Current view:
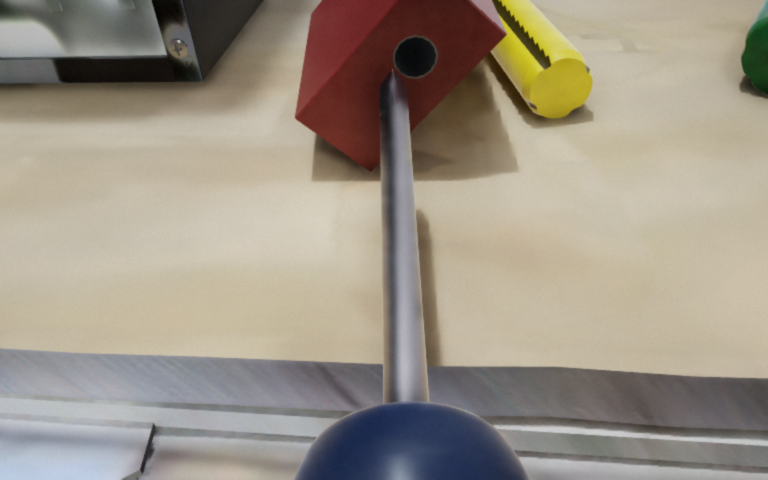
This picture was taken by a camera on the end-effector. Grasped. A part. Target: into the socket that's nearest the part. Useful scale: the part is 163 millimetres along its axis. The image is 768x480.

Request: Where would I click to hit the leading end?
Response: (392, 72)

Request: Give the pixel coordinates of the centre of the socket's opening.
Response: (415, 57)

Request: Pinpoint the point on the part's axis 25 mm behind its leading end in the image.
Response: (395, 154)

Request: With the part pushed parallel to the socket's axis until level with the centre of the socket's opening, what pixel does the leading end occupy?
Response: (390, 48)

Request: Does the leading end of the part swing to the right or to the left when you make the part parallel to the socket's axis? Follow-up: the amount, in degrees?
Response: 2° left

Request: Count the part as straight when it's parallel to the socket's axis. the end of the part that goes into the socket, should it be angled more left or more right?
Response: left

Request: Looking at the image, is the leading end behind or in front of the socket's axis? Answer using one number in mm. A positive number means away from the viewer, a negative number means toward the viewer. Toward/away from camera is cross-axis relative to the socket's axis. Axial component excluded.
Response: -2.5

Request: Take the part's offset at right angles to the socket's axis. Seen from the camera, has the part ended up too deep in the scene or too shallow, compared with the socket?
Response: Too shallow

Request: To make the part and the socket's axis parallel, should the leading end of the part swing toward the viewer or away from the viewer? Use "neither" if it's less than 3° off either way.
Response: Away

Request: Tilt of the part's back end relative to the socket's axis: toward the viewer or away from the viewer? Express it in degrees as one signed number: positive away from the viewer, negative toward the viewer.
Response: +4
